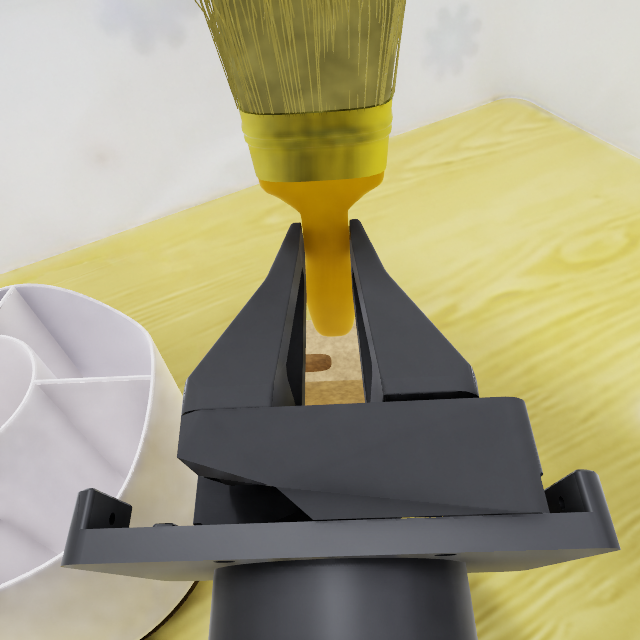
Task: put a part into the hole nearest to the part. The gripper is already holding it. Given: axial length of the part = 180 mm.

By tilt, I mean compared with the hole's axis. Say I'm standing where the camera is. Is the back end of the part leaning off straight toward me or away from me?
Toward

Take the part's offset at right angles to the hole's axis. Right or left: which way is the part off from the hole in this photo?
It's off to the right.

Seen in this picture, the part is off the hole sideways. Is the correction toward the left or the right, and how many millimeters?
Toward the left, 14 mm
